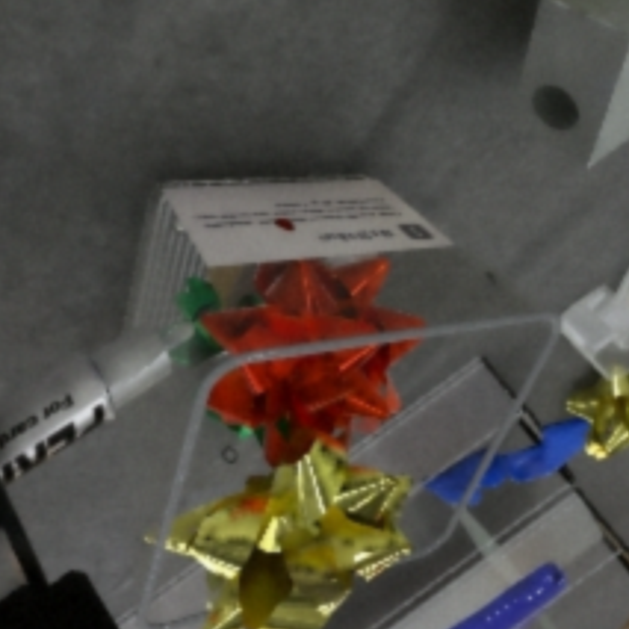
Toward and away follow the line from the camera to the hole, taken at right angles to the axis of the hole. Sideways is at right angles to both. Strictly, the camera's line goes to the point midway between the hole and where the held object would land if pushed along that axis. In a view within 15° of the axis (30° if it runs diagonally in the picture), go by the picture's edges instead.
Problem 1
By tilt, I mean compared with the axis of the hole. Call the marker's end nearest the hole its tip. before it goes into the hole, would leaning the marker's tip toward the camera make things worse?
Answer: no
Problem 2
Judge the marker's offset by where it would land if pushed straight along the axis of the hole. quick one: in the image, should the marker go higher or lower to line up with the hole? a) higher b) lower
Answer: b
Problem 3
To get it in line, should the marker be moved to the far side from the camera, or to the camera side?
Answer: To the far side from the camera, 5 mm.
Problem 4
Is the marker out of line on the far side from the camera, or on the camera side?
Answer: On the camera side, 5 mm.
